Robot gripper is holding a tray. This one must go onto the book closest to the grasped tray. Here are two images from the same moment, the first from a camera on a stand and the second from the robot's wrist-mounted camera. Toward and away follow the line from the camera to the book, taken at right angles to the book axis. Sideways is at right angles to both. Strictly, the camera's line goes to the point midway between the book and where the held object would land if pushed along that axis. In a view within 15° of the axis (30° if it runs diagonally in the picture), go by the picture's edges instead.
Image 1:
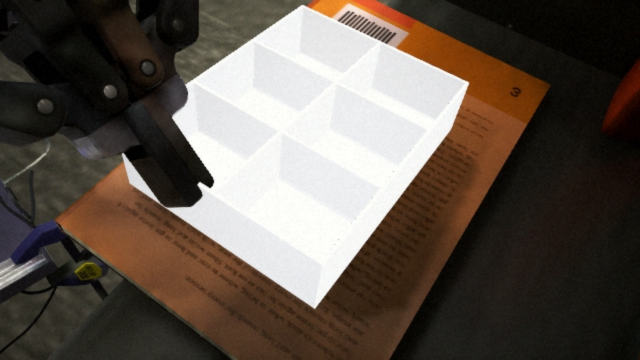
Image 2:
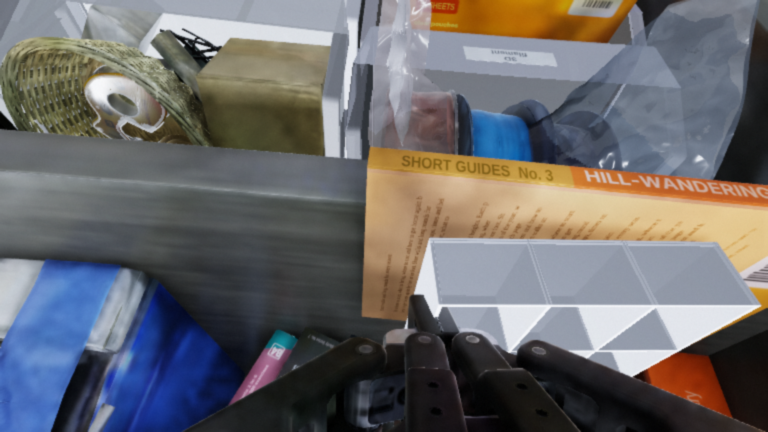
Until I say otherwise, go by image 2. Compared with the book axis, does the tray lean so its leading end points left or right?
left
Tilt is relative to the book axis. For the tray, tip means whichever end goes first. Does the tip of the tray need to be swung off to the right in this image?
Yes.
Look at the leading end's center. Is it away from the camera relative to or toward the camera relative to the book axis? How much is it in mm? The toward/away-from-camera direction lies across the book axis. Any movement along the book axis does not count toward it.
14.1 mm toward
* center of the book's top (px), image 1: (338, 141)
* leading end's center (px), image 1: (304, 154)
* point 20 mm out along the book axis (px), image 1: (343, 113)
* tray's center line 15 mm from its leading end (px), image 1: (307, 129)
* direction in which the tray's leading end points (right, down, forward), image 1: [-0.11, 0.65, 0.75]
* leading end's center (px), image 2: (534, 293)
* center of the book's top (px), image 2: (572, 283)
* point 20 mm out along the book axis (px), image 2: (581, 321)
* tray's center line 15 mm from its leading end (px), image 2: (543, 322)
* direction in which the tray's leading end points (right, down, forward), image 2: [-0.03, -0.78, 0.62]
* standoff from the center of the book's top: 9.8 mm
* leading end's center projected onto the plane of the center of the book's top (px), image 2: (531, 274)
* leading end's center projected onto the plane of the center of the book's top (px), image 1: (303, 167)
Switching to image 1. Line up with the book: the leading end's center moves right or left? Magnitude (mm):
14.3 mm right
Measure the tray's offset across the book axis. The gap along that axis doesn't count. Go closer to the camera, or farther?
Farther.
